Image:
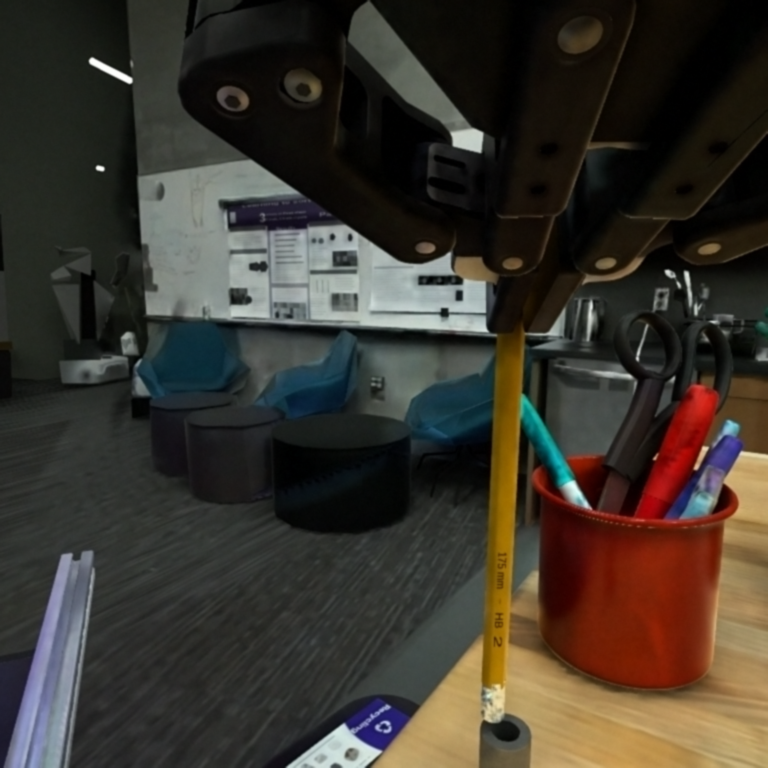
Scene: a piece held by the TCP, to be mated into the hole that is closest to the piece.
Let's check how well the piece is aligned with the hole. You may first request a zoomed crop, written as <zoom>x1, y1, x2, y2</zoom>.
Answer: <zoom>430, 638, 560, 768</zoom>
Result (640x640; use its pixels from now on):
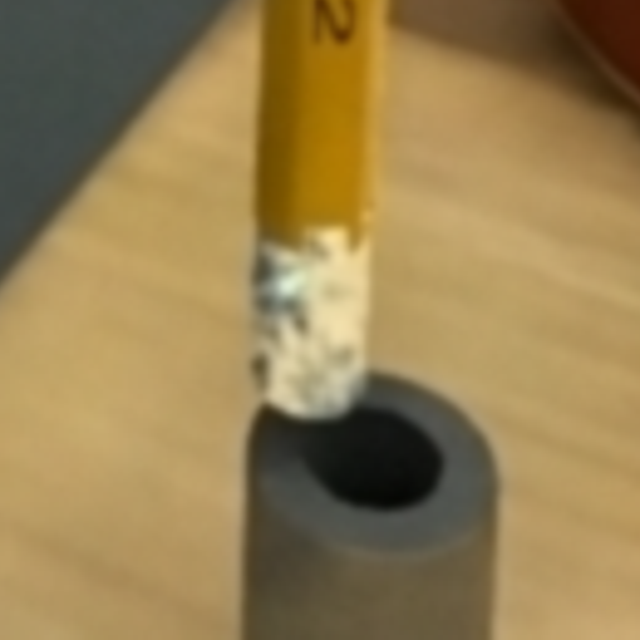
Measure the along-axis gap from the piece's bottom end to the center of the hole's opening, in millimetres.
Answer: 4 mm
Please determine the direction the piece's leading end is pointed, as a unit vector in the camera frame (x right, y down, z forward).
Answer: [0.00, 0.98, 0.20]
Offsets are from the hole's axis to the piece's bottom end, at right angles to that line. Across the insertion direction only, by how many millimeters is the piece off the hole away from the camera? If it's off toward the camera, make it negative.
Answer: +2 mm
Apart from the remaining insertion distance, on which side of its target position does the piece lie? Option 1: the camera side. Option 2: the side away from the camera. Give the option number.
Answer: 2
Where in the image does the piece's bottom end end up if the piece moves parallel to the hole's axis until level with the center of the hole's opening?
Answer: (306, 429)
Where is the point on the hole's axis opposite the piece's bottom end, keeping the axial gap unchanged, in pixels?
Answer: (373, 402)
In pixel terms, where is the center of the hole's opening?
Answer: (371, 457)
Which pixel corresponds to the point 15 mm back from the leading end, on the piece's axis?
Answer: (317, 178)
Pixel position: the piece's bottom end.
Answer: (307, 376)
